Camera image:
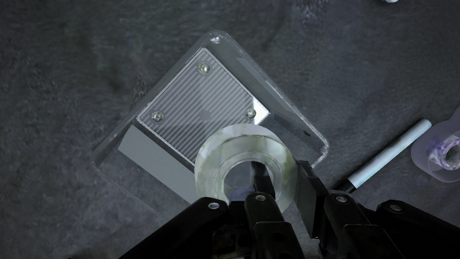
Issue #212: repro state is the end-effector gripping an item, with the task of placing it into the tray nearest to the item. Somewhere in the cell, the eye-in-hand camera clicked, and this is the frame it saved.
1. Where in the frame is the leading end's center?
(242, 167)

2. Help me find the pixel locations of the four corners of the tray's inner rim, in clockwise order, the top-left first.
(215, 28), (330, 148), (217, 253), (88, 162)

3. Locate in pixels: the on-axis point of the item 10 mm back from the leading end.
(245, 176)

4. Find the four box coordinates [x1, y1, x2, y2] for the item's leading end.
[194, 123, 287, 209]

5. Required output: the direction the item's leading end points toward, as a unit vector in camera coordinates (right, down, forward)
[-0.15, -0.31, 0.94]

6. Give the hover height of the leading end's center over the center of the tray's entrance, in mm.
2.0

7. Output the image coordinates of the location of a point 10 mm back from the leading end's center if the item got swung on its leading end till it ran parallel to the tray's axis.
(245, 176)

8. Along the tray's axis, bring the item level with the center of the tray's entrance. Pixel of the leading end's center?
(241, 166)

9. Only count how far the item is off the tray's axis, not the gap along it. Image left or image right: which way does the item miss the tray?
Image right

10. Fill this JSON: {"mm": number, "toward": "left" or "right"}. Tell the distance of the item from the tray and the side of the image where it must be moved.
{"mm": 11.2, "toward": "left"}

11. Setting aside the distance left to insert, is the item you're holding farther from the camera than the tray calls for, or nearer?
Farther

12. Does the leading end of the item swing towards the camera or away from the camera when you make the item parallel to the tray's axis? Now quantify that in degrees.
1 degree towards

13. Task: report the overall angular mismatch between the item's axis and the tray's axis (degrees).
1
